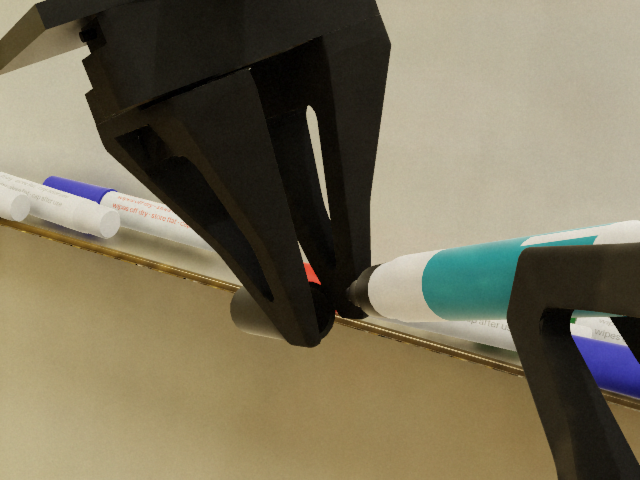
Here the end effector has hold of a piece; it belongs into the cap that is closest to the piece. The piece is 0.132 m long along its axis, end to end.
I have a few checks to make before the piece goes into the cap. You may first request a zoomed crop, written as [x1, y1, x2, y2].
[260, 210, 450, 400]
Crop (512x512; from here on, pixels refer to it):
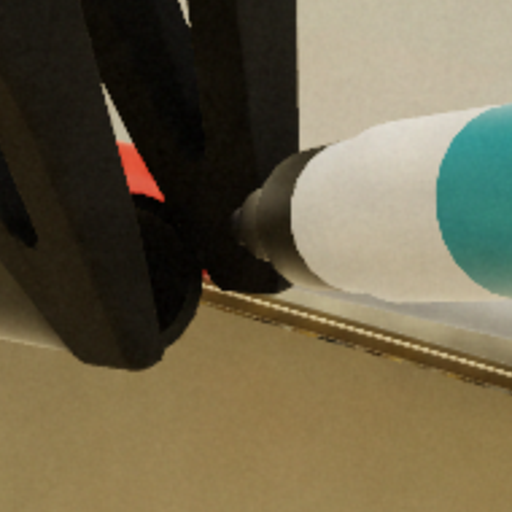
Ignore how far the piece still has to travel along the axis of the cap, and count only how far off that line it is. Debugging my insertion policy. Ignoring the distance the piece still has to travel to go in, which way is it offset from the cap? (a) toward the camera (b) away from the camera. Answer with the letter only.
b
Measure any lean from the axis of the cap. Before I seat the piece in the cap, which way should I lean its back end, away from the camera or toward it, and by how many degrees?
Away from the camera, by 4.6 degrees.
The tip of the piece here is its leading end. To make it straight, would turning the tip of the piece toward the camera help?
Yes
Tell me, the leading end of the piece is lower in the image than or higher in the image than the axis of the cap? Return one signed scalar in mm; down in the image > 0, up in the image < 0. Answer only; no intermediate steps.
-5.7
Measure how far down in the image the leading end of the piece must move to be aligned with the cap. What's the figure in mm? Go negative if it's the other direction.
5.7
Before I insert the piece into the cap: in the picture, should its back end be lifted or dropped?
Dropped
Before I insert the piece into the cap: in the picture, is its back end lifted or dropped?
Lifted
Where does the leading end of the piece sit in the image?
(239, 227)
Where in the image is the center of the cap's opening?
(128, 276)
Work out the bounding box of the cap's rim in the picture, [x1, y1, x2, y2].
[65, 208, 189, 345]
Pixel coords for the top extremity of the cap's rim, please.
(132, 207)
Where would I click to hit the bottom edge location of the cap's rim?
(124, 346)
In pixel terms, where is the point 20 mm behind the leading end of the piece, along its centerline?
(326, 219)
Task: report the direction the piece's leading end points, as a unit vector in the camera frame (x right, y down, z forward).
[-0.38, 0.08, 0.92]
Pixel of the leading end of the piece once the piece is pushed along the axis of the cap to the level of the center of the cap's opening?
(139, 222)
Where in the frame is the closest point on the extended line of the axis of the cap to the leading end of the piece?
(226, 284)
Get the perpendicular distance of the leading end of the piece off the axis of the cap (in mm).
5.8
